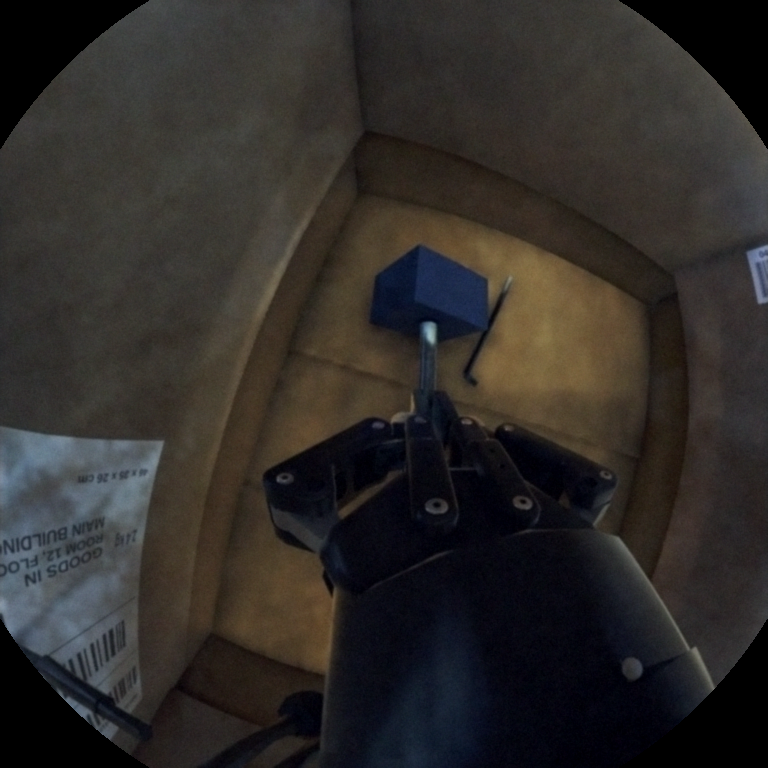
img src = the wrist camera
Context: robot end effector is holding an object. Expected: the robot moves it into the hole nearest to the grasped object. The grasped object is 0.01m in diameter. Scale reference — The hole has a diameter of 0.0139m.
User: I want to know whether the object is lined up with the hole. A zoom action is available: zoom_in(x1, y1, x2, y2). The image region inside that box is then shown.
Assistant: zoom_in(380, 290, 480, 390)
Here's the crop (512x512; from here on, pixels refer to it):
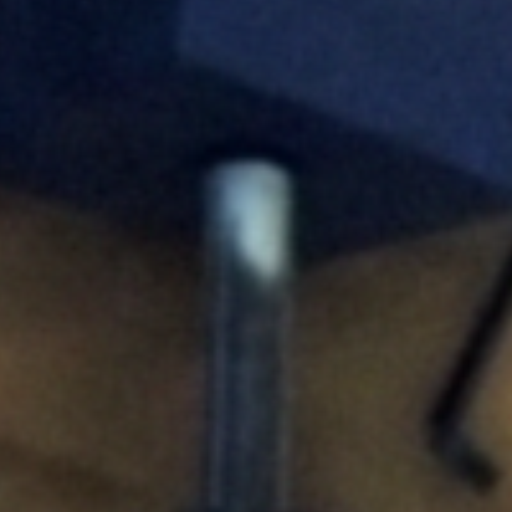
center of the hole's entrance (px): [250, 162]
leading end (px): [248, 175]
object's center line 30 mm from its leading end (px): [243, 421]
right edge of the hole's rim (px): [307, 167]
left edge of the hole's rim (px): [192, 157]
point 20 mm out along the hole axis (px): [237, 320]
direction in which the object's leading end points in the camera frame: [0.05, -0.99, 0.16]
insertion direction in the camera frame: [0.11, -0.98, 0.15]
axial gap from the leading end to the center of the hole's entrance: 2.4 mm
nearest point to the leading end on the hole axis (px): [248, 181]
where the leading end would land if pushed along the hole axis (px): [249, 157]
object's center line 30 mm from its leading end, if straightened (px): [227, 420]
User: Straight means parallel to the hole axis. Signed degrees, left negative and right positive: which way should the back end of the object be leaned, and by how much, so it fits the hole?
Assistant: -4°
